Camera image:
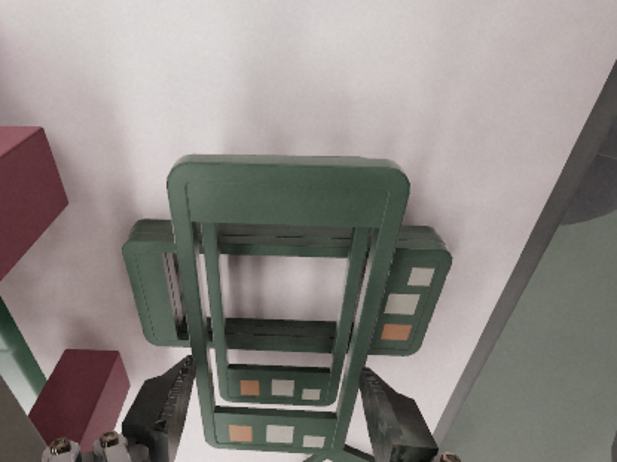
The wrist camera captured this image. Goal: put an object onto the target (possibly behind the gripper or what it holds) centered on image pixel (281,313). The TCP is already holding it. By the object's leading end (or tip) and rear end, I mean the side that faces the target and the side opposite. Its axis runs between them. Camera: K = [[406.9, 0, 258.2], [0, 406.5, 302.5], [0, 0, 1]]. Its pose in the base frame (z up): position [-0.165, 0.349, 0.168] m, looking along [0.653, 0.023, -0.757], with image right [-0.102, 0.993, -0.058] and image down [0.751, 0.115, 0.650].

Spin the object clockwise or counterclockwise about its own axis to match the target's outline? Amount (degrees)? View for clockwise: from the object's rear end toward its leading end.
0°

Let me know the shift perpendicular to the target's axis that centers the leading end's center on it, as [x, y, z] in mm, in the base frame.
[15.1, 2.7, 0.0]

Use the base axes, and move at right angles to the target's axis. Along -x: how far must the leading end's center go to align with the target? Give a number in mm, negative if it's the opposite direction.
-15.1

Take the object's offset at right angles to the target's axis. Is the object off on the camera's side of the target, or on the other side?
the camera's side

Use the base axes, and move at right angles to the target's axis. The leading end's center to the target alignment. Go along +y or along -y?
+y

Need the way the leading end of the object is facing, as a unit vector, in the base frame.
[0.01, 0.00, -1.00]
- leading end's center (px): (278, 340)
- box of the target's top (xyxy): [192, 159, 385, 408]
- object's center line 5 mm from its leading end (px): (278, 348)
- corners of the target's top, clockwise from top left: (192, 159), (385, 162), (335, 408), (219, 403)
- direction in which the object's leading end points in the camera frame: [0.06, -0.64, 0.76]
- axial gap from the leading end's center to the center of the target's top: 34.8 mm
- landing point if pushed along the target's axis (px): (280, 291)
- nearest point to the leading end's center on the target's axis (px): (280, 363)
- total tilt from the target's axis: 1°
